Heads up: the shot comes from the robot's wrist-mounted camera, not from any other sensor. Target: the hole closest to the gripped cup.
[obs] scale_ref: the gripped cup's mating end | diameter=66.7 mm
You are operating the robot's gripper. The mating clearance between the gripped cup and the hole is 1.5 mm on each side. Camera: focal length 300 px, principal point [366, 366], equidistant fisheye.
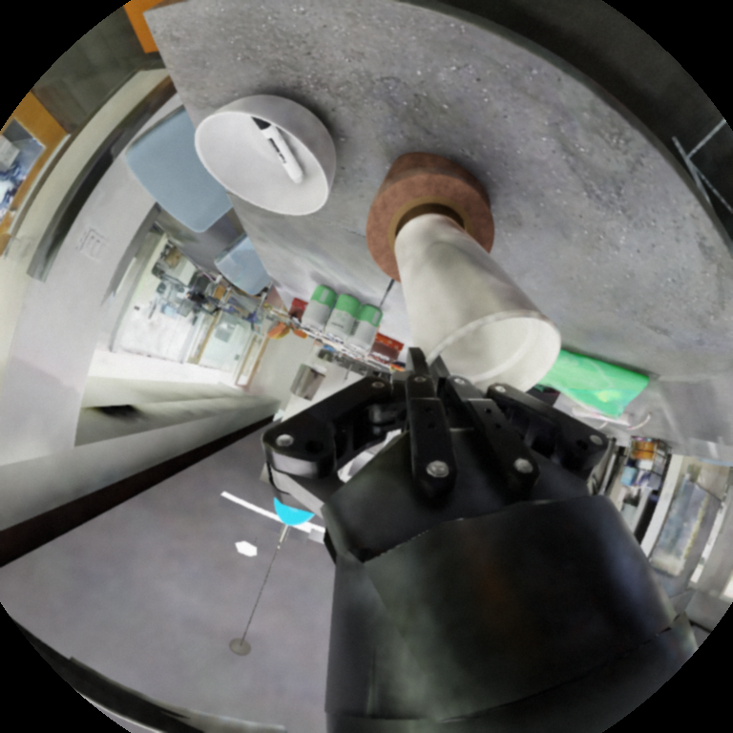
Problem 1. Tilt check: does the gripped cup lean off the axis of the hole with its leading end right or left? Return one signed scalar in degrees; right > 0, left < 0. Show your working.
Leading end at [429, 244]
50 mm back along its center line: [446, 274]
If it were straight, that would be at [435, 272]
The difference has a component of 10.0 px right
At about 1.26 px/mm, that's 10.0 / 1.26 = 7.9 mm
Its rear end leans asin(7.9 / 50) = 9° that way, so its leading end points left
Final answer: -9
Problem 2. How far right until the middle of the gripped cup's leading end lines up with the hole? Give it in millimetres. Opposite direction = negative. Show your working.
Leading end at [429, 244], hole at [431, 236]
Gap along the axis ≈ 17.9 mm
Pushed straight in, it lands at [427, 236]
Its miss has a component of 3.9 px left
Scale that way ≈ 1.03 px/mm
Offset = 3.9 / 1.03 = 3.8 mm
Final answer: 3.8
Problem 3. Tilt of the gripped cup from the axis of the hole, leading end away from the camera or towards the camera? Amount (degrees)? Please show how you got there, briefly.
Leading end at [429, 244]
50 mm back along its center line: [446, 274]
If it were straight, that would be at [435, 272]
The difference has a component of 5.2 px away from the camera
At about 1.08 px/mm, that's 5.2 / 1.08 = 4.8 mm
Its rear end leans asin(4.8 / 50) = 6° that way, so its leading end points towards the camera
Final answer: towards, 6°
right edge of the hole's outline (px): [466, 229]
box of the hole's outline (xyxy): [395, 202, 466, 267]
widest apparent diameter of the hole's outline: 72 px
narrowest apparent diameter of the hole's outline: 64 px
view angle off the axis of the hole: 25°
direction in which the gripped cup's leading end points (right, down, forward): [-0.11, -0.78, 0.62]
